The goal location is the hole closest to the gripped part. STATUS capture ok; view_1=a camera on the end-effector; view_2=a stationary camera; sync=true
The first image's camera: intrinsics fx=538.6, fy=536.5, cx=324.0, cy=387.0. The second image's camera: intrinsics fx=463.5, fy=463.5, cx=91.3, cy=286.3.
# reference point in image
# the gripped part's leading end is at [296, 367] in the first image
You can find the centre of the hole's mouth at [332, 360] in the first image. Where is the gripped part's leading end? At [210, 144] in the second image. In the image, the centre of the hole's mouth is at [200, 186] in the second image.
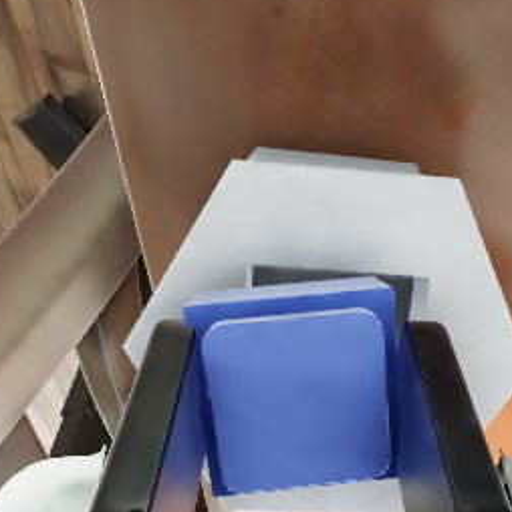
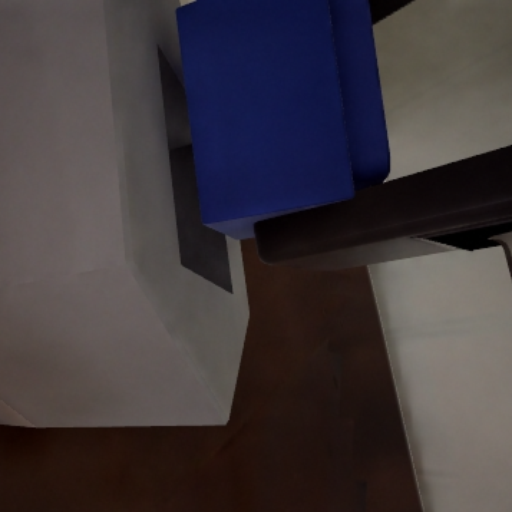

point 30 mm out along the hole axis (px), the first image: [343, 415]
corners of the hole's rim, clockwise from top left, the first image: [246, 264], [430, 277], [408, 445], [241, 436]
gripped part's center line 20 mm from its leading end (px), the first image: [299, 398]
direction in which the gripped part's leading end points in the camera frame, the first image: [-0.07, -0.28, 0.96]
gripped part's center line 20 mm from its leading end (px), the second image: [340, 111]
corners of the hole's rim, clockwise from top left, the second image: [156, 41], [212, 137], [233, 294], [180, 264]
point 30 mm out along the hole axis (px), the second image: [403, 135]
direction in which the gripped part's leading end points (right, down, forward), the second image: [-0.90, 0.12, 0.43]
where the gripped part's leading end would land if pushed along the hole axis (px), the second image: [194, 148]
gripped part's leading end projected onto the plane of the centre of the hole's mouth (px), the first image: [296, 363]
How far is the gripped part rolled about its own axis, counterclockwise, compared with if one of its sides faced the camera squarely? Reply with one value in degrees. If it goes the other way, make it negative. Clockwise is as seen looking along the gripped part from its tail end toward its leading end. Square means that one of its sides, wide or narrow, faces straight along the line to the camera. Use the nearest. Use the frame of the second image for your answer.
-17
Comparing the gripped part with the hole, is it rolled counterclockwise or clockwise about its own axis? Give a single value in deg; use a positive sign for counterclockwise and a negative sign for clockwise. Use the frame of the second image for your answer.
+9
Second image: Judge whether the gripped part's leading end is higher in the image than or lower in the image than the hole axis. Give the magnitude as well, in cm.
higher, 0.7 cm
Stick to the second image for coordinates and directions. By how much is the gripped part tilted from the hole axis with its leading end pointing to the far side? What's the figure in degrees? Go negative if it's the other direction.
-1
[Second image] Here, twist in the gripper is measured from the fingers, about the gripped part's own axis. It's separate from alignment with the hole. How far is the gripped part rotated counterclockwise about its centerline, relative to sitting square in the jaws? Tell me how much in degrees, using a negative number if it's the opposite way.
+7
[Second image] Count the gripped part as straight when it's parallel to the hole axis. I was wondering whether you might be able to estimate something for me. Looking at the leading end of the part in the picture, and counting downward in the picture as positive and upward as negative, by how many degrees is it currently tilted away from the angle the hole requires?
-2°
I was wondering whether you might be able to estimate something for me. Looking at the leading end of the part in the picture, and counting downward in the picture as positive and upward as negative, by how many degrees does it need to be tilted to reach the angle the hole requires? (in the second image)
+2°
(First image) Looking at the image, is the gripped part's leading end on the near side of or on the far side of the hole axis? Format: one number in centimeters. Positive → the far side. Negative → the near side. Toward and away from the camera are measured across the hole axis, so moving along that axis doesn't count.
0.0
